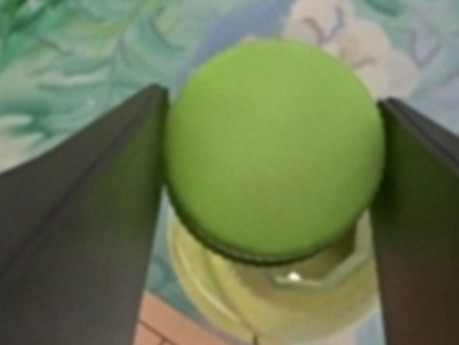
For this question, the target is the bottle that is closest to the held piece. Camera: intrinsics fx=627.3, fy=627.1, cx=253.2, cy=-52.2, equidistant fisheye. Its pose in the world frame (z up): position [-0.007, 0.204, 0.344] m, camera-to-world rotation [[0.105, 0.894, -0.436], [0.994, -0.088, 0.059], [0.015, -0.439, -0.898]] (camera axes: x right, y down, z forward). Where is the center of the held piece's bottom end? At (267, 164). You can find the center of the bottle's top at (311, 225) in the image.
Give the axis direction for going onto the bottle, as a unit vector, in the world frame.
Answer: [0.00, 0.00, -1.00]
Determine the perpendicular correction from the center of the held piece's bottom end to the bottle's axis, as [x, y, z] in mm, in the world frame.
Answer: [10.7, 7.5, 0.0]
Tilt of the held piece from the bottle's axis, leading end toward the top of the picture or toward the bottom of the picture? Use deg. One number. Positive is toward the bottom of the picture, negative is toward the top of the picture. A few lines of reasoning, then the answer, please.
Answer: Leading end at (267, 164)
10 mm back along its center line: (271, 155)
If it were straight, that would be at (269, 156)
The difference has a component of 0.8 px toward the top of the picture
At about 6.85 px/mm, that's 0.8 / 6.85 = 0.1 mm
Its rear end leans asin(0.1 / 10) = 1° that way, so its leading end points toward the bottom of the picture
=> 1
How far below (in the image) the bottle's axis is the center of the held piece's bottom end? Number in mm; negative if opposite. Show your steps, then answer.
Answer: Leading end at (267, 164), bottle at (311, 225)
Gap along the axis ≈ 16.5 mm
Pushed straight on, it lands at (263, 173)
Its miss has a component of 52.7 px toward the top of the picture
Scale that way ≈ 5.36 px/mm
Offset = 52.7 / 5.36 = 9.8 mm
=> -9.8
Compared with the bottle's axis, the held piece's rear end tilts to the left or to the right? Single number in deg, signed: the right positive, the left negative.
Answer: 1
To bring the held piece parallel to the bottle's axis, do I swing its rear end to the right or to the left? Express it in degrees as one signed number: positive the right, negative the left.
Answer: -1
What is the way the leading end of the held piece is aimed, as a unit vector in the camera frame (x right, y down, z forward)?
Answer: [-0.04, 0.45, 0.89]
